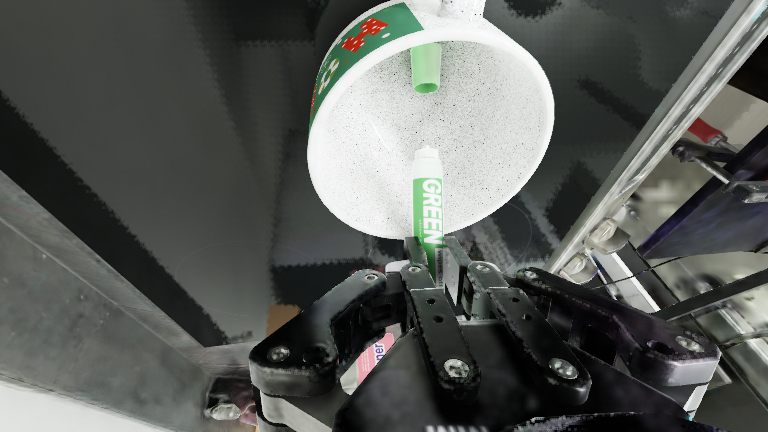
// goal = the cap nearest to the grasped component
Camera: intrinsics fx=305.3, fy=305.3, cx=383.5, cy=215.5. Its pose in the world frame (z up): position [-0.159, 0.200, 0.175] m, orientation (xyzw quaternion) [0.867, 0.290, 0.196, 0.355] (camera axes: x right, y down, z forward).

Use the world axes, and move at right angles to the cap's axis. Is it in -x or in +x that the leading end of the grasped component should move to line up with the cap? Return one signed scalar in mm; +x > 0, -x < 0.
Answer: 3.1
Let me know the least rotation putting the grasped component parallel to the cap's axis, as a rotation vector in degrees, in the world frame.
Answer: [4, 3, 1]
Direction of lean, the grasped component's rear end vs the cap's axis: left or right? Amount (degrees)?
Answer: 1 deg right
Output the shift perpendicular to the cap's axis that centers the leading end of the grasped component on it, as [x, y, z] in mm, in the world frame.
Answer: [3.1, -2.0, -3.1]
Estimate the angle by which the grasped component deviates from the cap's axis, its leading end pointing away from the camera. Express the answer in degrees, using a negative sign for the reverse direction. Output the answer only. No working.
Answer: 5
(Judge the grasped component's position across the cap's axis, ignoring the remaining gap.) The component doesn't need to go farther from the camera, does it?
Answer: Yes, it does.
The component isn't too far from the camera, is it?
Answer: No, it isn't.
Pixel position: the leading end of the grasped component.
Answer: (426, 145)
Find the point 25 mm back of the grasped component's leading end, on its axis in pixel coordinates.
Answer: (427, 187)
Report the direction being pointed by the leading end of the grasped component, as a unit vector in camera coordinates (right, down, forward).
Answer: [0.00, -1.00, 0.08]
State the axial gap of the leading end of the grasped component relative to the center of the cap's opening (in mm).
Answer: 35.6
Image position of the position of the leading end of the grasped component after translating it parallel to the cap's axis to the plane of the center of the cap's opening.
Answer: (426, 84)
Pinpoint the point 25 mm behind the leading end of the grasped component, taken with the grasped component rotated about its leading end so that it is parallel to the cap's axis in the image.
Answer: (426, 187)
